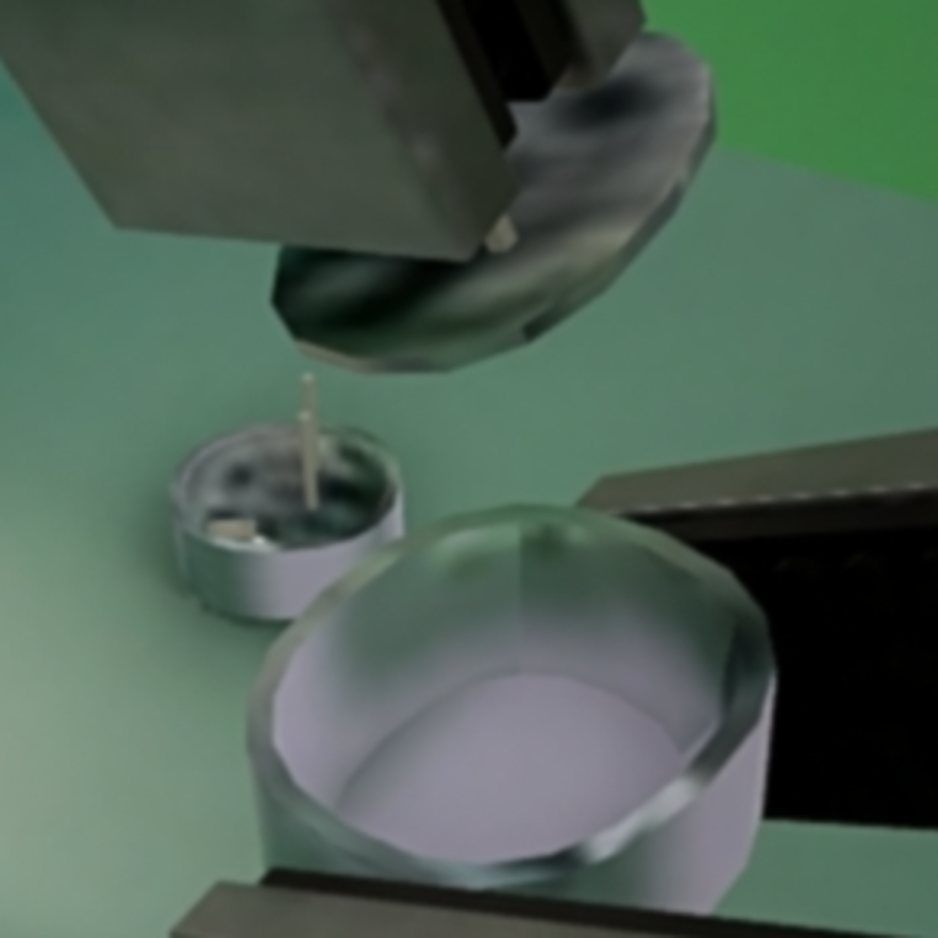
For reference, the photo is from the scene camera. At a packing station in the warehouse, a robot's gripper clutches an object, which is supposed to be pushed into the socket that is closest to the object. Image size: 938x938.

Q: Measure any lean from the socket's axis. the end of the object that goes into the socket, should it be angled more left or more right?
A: left
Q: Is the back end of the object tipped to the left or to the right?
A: left
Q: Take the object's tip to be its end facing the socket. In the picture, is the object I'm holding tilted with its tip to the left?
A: No
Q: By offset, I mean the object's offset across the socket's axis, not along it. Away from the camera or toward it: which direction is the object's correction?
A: Toward the camera.
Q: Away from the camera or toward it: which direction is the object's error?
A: Away from the camera.
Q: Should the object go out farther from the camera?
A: No
